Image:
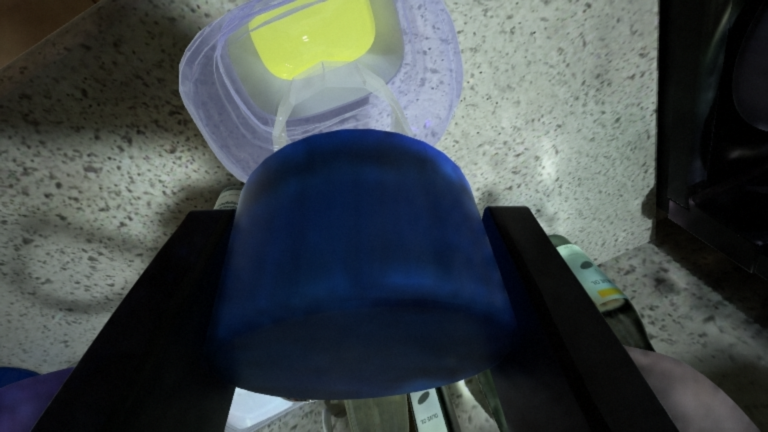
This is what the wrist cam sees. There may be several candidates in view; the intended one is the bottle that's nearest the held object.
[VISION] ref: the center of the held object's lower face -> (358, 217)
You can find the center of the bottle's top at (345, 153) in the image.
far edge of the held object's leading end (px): (373, 272)
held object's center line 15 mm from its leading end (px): (362, 291)
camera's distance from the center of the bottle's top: 9.0 cm
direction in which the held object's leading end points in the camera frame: [-0.08, -0.78, 0.62]
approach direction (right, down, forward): [-0.18, -0.57, 0.80]
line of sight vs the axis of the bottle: 25°
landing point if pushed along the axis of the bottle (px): (345, 152)
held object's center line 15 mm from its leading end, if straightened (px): (370, 274)
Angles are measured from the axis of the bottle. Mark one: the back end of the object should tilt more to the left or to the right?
right
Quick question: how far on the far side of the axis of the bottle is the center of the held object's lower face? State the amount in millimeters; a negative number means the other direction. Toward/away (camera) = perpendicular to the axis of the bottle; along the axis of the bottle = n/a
-0.3
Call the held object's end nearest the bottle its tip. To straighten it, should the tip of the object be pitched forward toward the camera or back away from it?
The tip should be pitched back away from the camera.
